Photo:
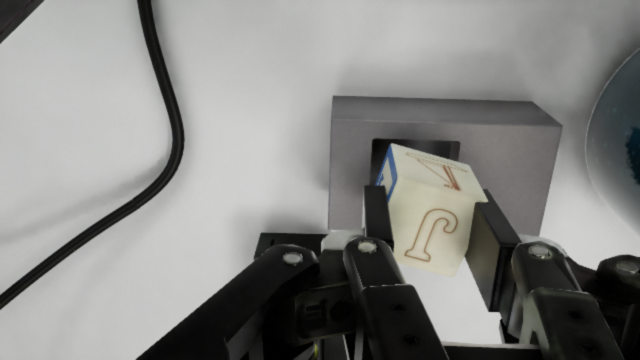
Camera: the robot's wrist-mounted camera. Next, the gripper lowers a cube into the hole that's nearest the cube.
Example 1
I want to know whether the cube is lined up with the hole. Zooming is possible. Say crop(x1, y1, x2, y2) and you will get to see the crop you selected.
crop(350, 110, 500, 260)
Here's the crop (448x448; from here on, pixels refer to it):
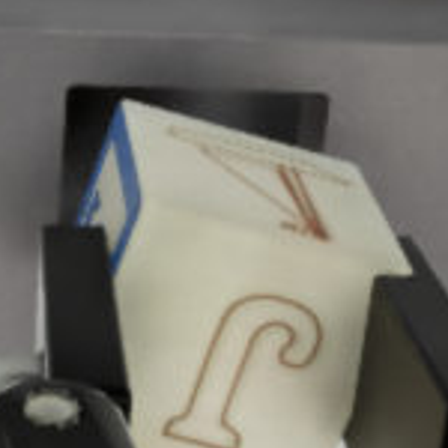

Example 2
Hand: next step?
Turn the cube 15 deg counterclockwise, as seen from its rear end. Then push it straight in.

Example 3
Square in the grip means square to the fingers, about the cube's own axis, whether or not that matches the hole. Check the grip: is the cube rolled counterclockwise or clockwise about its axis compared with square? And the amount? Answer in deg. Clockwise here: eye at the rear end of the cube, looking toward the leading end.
Clockwise, 15 deg

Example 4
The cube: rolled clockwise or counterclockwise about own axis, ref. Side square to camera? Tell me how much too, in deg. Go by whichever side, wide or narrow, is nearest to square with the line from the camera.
Clockwise, 34 deg

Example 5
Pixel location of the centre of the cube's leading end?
(196, 236)

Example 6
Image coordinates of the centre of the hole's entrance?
(186, 207)

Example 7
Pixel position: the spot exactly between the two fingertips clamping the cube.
(216, 306)

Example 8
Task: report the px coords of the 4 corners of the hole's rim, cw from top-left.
(66, 84), (331, 93), (299, 323), (52, 314)

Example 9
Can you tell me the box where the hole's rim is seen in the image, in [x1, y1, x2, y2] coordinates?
[52, 84, 331, 323]

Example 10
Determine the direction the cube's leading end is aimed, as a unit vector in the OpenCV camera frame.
[0.05, -0.42, 0.91]

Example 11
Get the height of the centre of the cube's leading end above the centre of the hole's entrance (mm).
8.2 mm

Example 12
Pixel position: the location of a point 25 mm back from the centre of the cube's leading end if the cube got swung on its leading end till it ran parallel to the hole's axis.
(226, 334)

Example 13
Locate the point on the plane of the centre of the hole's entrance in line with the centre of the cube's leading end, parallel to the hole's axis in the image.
(188, 209)
